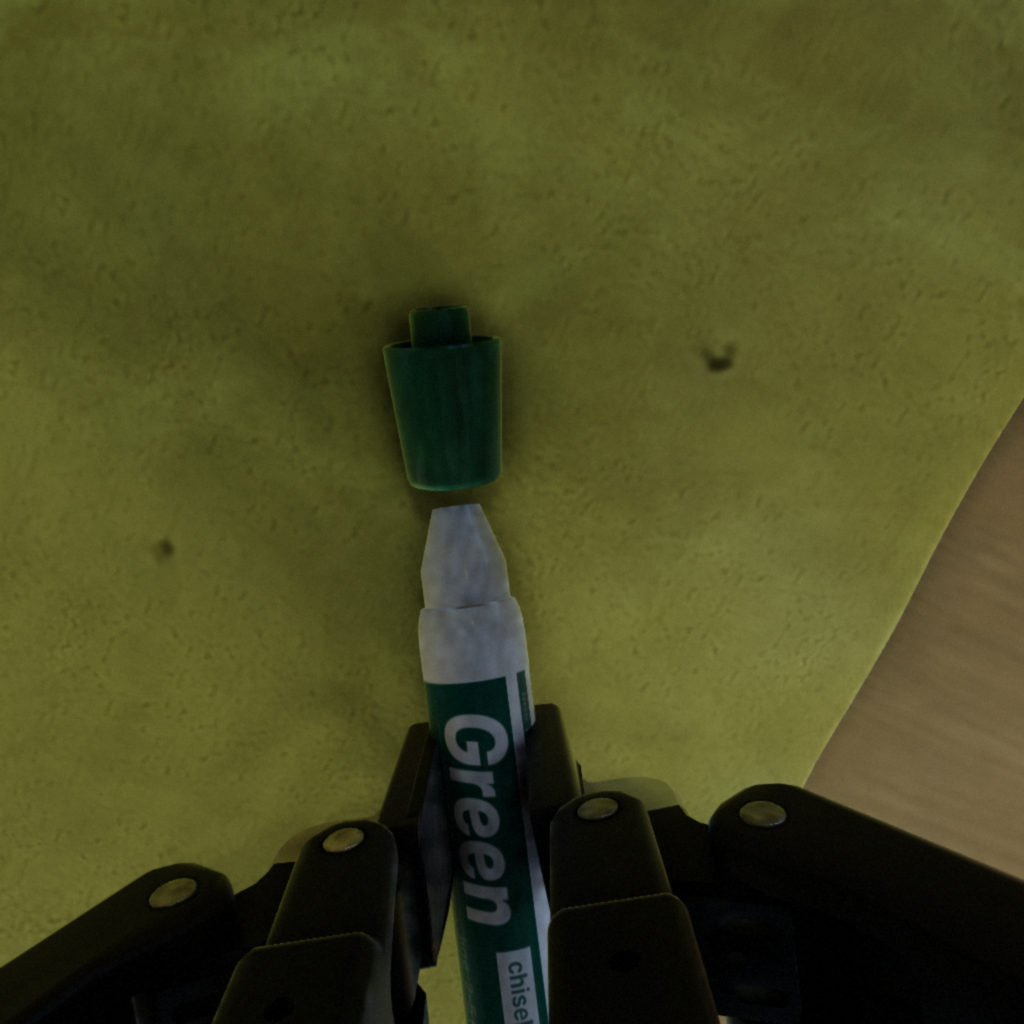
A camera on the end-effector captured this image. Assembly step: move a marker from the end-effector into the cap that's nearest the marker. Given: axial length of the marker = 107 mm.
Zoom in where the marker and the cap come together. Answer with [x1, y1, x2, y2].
[180, 460, 590, 870]
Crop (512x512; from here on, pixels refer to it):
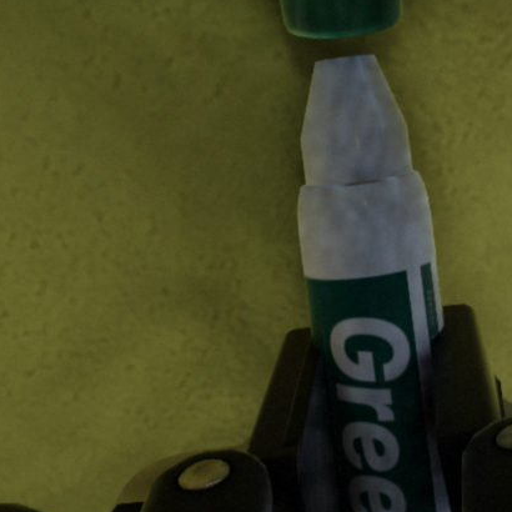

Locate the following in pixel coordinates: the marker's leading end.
[344, 58]

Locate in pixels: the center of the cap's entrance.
[343, 22]

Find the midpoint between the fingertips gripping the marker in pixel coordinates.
[389, 380]

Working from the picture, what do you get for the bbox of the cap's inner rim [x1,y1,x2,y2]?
[290, 8, 397, 37]

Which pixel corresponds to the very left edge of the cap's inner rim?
[289, 27]

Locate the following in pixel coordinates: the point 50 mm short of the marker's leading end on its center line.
[390, 429]

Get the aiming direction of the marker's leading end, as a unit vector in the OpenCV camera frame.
[-0.12, -0.99, 0.03]

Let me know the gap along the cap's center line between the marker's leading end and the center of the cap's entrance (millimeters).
4 mm

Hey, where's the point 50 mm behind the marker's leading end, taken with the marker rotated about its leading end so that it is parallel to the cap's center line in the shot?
[376, 372]

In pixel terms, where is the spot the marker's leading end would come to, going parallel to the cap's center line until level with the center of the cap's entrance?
[341, 28]

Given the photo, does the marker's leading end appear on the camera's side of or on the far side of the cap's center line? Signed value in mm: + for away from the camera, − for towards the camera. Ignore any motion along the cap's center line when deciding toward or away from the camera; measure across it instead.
-3

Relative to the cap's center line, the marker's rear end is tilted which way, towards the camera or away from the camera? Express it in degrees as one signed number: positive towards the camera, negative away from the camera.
20

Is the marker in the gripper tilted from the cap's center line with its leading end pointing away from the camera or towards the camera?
away

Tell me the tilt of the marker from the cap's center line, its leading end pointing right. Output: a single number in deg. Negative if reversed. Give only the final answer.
-1

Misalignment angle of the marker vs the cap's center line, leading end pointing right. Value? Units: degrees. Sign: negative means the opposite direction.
-1
